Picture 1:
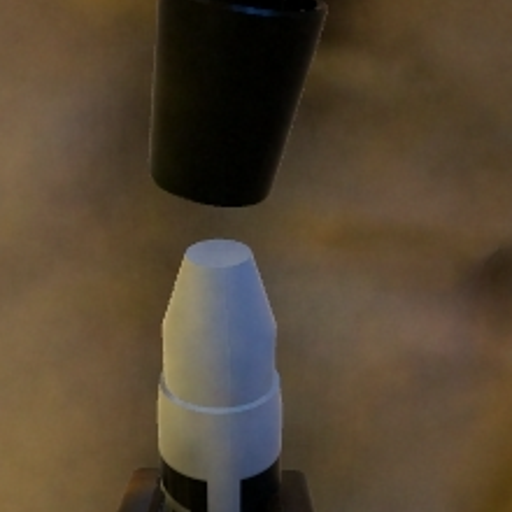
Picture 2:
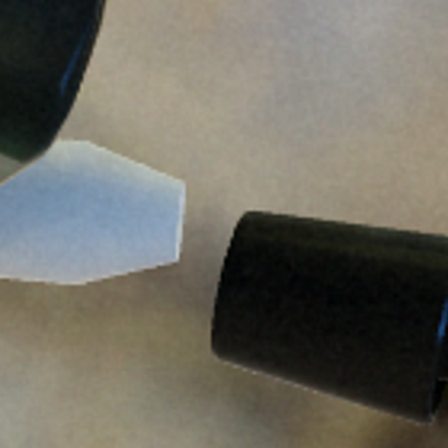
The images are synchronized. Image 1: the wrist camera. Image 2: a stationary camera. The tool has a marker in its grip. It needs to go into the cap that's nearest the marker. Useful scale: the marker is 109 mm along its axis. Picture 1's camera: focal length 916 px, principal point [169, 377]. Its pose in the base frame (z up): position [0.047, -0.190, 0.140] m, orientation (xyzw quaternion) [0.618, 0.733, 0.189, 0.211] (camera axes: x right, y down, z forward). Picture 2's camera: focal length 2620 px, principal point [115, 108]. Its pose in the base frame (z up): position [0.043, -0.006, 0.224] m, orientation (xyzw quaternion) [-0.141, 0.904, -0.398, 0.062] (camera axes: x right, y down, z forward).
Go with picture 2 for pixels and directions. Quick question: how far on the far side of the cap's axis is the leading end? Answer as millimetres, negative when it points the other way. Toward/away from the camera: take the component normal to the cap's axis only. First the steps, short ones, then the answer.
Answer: Picture 2: leading end at [180, 221], cap at [232, 284]
Picture 1: leading end at [218, 252], cap at [209, 181]
Let g be the gap along the axis, d the offset away from picture 2's camera, and s the offset downward in picture 2
s ≈ -5.1 mm
In picture 2 it looks 6.4 mm out along the axis: 0.98 g - 0.17 d = 6.4
In picture 1 it looks 2.5 mm across the axis (right is positive): -0.71 d + 0.71 s = 2.5
Solving: g = 5.0 mm, d = -8.6 mm
So: -8.6
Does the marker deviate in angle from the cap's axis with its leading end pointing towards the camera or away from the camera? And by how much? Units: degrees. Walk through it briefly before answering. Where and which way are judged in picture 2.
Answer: Leading end at [180, 221]
10 mm back along its center line: [81, 213]
If it were straight, that would be at [85, 201]
The difference has a component of 3.1 px towards the camera
At about 2.33 px/mm, that's 3.1 / 2.33 = 1.3 mm
Its tail end leans asin(1.3 / 10) = 7° that way, so its leading end points away from the camera
So: Away, 7°
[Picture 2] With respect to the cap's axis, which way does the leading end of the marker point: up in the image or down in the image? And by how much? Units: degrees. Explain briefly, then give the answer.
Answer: Leading end at [180, 221]
10 mm back along its center line: [81, 213]
If it were straight, that would be at [85, 201]
The difference has a component of 12.6 px down in the image
At about 9.94 px/mm, that's 12.6 / 9.94 = 1.3 mm
Its tail end leans asin(1.3 / 10) = 7° that way, so its leading end points up in the image
So: Up, 7°
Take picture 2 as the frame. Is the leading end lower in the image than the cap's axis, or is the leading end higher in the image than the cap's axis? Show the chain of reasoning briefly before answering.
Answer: Leading end at [180, 221], cap at [232, 284]
Gap along the axis ≈ 4.9 mm
Pushed straight in, it lands at [227, 232]
Its miss has a component of 50.6 px up in the image
Scale that way ≈ 9.9 px/mm
Offset = 50.6 / 9.9 = 5.1 mm
So: Higher
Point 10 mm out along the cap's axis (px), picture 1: [197, 252]
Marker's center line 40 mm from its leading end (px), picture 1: [220, 506]
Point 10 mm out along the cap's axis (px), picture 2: [139, 264]
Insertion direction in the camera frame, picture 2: [0.95, 0.20, -0.23]
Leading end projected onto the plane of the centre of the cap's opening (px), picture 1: [225, 215]
